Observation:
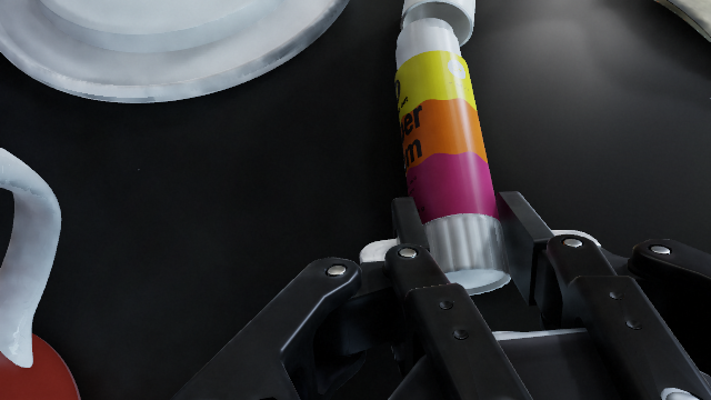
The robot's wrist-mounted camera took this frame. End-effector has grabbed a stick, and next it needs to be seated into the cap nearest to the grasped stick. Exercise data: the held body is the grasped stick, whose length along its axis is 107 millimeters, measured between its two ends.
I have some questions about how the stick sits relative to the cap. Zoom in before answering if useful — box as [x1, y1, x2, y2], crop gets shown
[260, 0, 550, 290]
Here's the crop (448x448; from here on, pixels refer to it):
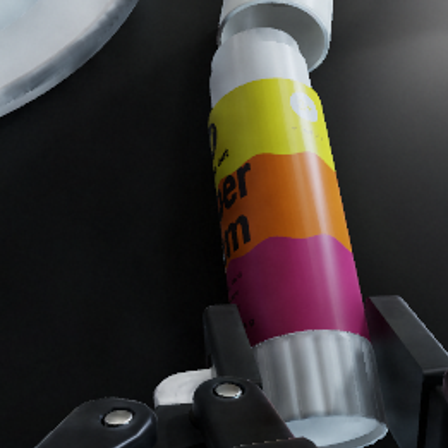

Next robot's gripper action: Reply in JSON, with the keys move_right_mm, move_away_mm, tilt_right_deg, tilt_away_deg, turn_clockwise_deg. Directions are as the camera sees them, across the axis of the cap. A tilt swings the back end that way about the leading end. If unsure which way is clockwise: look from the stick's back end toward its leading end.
{"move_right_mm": 3.9, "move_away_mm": -2.6, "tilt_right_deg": -13, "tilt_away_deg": 2, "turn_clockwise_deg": 0}
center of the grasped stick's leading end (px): [255, 60]
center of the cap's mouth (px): [272, 43]
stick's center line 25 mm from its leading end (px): [266, 132]
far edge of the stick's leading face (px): [251, 91]
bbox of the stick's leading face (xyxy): [211, 26, 299, 91]
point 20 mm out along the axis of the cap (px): [264, 100]
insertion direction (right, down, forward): [0.17, -0.89, 0.41]
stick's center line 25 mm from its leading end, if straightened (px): [244, 133]
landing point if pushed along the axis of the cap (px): [256, 48]
